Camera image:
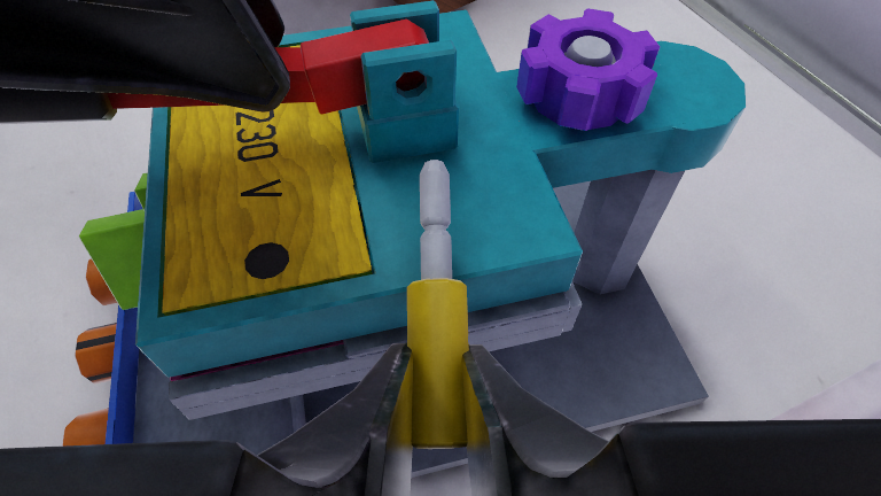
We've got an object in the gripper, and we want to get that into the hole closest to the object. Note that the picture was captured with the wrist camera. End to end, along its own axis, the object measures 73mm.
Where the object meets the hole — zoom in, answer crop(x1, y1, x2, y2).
crop(250, 10, 580, 340)
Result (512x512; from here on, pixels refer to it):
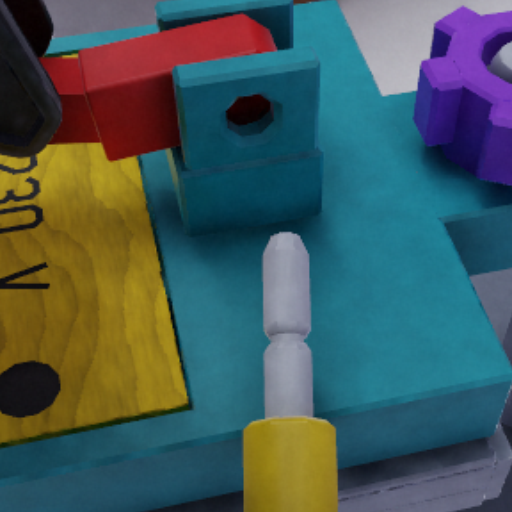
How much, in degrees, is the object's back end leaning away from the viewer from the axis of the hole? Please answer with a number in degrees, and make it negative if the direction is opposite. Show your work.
If it were straight, the object would be seen about 48° from end-on
It's seen about 67° from end-on
Its back end leans 67 - 48 = 19° away from the viewer, so its leading end points toward the viewer
=> +19
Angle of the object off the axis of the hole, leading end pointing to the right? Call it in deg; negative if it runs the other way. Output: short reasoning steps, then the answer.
Leading end at (285, 237)
30 mm back along its center line: (288, 404)
If it were straight, that would be at (327, 374)
The difference has a component of 47.2 px to the left
At about 6.19 px/mm, that's 47.2 / 6.19 = 7.6 mm
Its back end leans asin(7.6 / 30) = 15° that way, so its leading end points to the right
=> +15
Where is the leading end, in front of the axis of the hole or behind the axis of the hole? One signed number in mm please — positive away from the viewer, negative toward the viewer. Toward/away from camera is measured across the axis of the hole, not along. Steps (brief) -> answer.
Leading end at (285, 237), hole at (252, 120)
Gap along the axis ≈ 33.1 mm
Pushed straight in, it lands at (248, 117)
Its miss has a component of 3.8 px toward the viewer
Scale that way ≈ 4.06 px/mm
Offset = 3.8 / 4.06 = 0.9 mm
=> -0.9
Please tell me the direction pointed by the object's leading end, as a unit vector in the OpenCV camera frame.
[-0.02, -0.97, 0.25]
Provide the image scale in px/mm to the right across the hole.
5.1
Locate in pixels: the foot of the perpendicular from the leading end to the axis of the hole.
(289, 239)
